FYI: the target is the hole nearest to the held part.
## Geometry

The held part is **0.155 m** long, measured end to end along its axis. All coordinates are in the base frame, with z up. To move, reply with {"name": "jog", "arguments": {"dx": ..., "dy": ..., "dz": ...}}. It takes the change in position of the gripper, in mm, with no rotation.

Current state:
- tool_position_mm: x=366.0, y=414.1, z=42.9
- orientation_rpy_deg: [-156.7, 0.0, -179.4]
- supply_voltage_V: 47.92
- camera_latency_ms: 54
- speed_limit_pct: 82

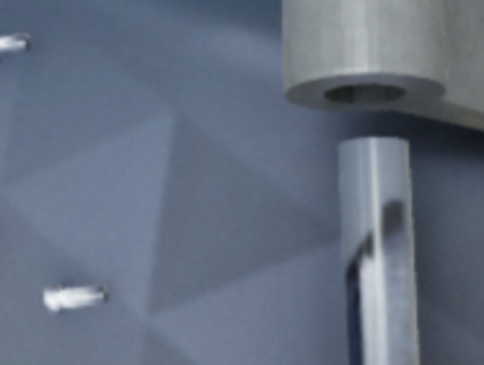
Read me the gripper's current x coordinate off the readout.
366.0
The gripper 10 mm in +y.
{"name": "jog", "arguments": {"dx": 0.0, "dy": 10.0, "dz": 0.0}}
